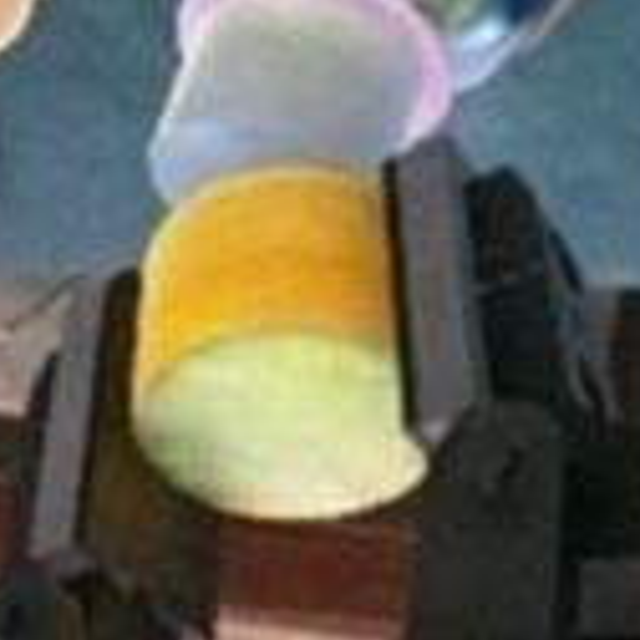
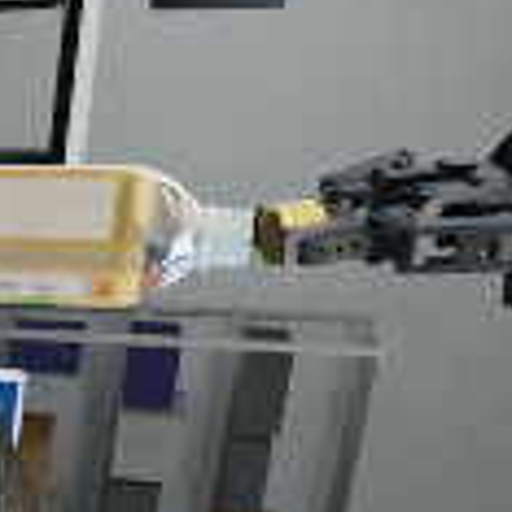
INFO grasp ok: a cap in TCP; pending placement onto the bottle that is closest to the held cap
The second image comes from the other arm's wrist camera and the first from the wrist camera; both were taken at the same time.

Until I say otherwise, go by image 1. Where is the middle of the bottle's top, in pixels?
[261, 196]
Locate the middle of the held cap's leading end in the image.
[296, 277]
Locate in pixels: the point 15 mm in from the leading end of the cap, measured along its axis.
[296, 386]
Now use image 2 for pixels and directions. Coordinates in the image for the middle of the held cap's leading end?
[271, 237]
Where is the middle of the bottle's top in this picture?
[249, 239]
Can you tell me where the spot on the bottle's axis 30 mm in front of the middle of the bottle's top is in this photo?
[316, 240]
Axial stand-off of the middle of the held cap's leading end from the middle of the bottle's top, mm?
10.3 mm
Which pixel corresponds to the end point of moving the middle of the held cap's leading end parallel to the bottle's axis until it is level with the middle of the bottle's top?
[249, 236]
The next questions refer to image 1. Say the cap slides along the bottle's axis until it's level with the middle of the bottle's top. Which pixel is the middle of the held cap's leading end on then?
[322, 198]
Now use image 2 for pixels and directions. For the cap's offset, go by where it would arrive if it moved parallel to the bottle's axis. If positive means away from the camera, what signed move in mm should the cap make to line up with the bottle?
-7.5 mm
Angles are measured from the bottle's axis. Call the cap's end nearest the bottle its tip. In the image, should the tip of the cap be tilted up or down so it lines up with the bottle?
up
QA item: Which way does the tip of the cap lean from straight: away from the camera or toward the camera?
The tip leans 19° toward the camera.
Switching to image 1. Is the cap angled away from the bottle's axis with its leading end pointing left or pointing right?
left
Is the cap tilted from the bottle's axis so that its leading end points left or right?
left
